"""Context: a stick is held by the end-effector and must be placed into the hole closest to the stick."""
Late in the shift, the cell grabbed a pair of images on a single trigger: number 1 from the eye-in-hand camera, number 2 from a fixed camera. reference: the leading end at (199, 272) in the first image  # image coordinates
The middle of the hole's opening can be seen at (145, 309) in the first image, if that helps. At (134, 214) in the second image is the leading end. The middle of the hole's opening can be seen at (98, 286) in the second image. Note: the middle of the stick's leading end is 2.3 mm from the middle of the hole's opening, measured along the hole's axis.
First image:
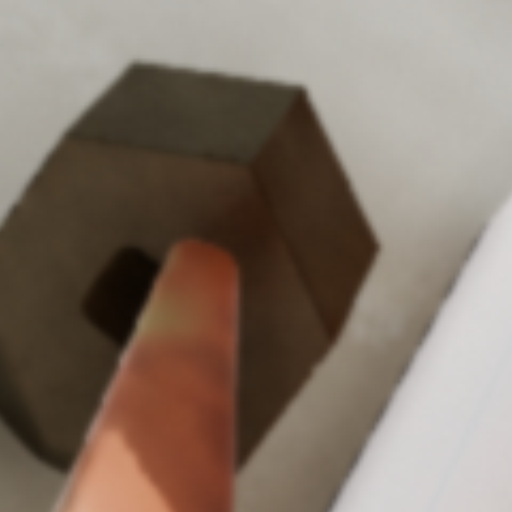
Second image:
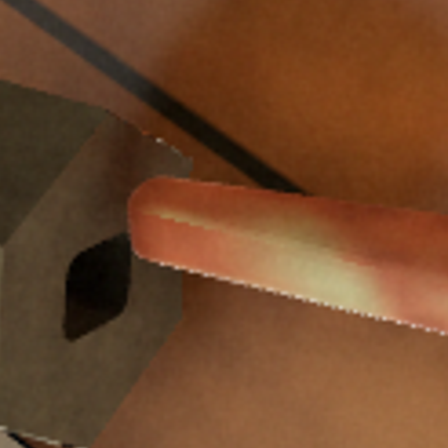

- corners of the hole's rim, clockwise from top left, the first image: (124, 237), (218, 310), (165, 382), (73, 309)
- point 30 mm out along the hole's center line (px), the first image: (46, 452)
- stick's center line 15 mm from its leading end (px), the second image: (281, 242)
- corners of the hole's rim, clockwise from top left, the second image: (67, 258), (133, 226), (127, 311), (62, 347)
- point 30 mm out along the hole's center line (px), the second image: (373, 375)
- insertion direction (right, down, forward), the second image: [-0.87, -0.22, 0.44]
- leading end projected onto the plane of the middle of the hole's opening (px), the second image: (114, 208)
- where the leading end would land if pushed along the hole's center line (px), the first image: (205, 262)
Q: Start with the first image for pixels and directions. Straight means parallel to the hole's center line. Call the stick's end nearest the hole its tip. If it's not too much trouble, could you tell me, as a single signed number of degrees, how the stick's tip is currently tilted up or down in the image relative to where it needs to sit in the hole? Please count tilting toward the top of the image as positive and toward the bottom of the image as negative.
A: +3°
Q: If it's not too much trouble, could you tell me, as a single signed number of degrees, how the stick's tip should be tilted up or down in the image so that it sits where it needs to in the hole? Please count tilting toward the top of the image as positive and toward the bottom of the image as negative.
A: -3°
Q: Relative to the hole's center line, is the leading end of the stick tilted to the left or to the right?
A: left
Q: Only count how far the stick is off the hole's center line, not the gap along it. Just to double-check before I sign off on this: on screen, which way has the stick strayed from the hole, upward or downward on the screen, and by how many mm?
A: Upward, 5.1 mm
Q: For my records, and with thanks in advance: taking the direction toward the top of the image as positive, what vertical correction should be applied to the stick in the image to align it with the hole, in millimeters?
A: -5.1 mm
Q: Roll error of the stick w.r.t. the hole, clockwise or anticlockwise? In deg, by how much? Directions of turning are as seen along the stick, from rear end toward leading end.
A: 15° anticlockwise
